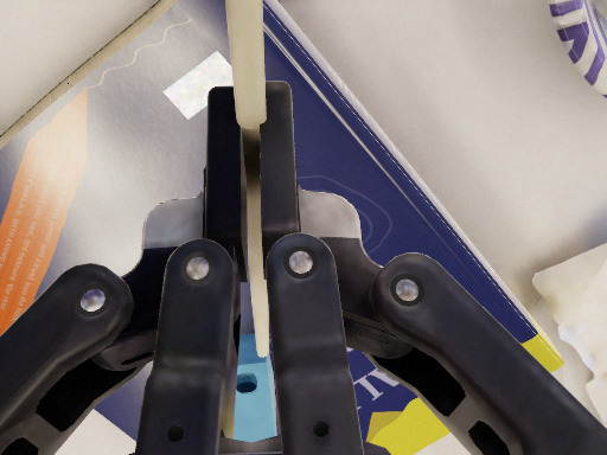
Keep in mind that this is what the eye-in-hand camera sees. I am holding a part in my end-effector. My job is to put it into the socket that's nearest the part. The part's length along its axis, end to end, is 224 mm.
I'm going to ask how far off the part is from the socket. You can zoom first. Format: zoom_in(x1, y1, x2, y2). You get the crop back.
zoom_in(190, 300, 310, 420)
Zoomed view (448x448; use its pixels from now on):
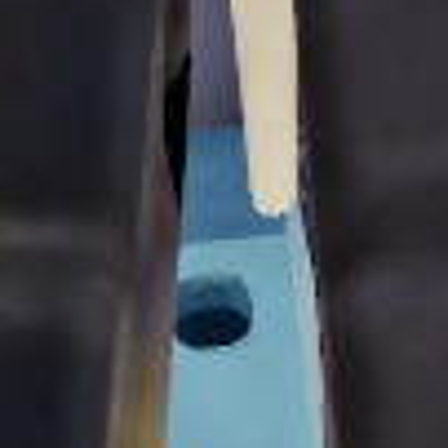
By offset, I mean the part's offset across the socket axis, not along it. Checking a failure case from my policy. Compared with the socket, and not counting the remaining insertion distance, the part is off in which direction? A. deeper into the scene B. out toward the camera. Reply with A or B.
A
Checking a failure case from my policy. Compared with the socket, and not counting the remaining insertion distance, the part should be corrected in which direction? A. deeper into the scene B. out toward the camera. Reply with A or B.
B
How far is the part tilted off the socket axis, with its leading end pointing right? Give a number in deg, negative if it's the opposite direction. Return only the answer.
1.3
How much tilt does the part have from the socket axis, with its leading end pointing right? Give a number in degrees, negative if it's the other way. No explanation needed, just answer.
1.3
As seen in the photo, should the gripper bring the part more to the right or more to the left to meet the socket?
It should bring it more to the left.
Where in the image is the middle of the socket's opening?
(211, 310)
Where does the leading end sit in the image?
(274, 201)
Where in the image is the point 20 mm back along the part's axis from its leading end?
(270, 129)
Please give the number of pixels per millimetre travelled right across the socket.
9.7
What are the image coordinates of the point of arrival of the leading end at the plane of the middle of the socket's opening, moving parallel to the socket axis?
(273, 251)
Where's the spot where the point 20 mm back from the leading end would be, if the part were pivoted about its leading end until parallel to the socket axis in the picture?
(275, 134)
